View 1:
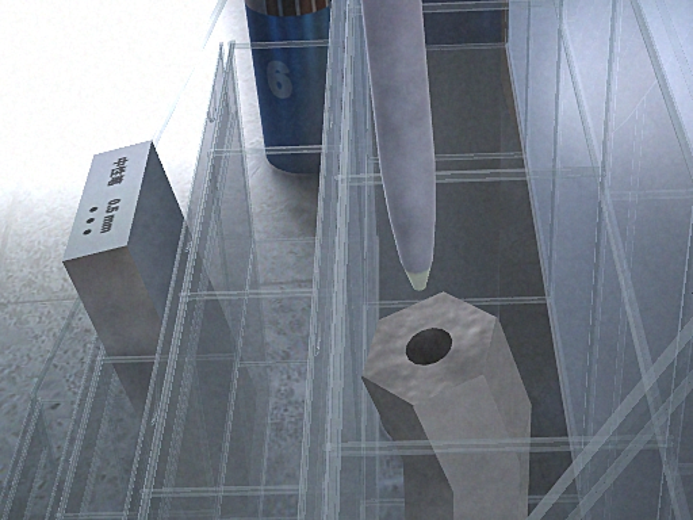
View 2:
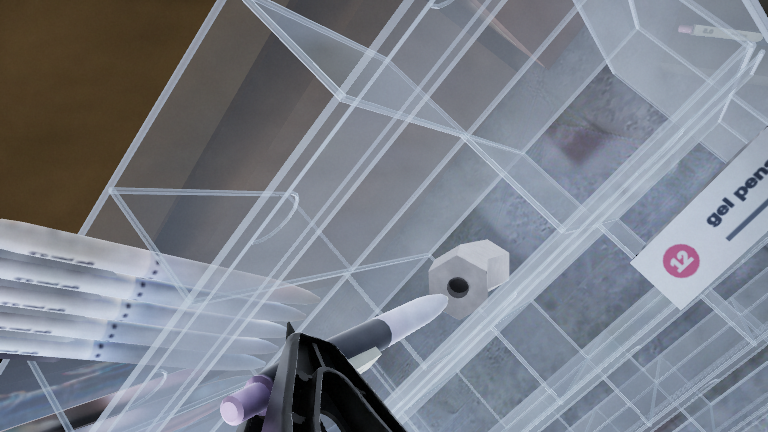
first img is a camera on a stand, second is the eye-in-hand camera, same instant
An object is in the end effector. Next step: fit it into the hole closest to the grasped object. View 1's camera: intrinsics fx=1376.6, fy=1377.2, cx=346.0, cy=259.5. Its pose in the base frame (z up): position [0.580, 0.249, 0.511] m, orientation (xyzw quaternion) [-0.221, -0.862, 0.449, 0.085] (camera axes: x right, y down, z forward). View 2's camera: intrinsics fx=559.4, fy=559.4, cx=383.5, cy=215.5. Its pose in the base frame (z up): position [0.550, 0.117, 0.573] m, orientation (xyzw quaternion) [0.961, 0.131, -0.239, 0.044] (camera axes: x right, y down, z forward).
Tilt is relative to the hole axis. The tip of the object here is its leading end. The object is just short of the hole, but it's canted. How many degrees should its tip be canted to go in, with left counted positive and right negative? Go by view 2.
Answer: +13.1°
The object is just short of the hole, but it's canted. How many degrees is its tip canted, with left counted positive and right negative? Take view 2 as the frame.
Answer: -13.1°
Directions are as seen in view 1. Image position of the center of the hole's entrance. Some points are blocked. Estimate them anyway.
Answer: [428, 346]
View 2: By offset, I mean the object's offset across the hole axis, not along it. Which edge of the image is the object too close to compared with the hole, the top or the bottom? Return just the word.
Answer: bottom
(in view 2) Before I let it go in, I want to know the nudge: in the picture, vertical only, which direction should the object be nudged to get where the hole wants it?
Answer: Up
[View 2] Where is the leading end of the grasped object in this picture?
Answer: [445, 298]
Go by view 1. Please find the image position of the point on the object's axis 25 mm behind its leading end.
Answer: [410, 187]
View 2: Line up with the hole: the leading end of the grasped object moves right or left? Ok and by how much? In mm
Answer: 4.7 mm right
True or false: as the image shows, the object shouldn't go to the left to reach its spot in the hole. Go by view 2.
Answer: True
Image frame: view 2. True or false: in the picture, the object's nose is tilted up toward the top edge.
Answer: False
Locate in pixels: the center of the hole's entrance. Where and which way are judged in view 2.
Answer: [457, 287]
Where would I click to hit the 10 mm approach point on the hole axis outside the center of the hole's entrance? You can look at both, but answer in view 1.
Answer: [415, 315]
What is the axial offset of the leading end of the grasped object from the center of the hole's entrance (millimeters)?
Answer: 13.0
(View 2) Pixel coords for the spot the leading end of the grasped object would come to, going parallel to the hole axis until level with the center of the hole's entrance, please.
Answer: [447, 291]
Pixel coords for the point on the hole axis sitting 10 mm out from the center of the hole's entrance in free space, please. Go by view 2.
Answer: [456, 292]
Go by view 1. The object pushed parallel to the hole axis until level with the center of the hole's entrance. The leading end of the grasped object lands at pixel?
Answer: [437, 327]
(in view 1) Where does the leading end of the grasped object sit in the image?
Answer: [419, 286]
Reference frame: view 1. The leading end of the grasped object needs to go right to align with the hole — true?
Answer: no
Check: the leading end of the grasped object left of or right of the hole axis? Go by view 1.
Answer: right
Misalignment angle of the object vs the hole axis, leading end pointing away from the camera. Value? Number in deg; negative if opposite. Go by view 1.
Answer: -2.4
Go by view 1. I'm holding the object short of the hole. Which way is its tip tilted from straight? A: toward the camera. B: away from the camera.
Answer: A
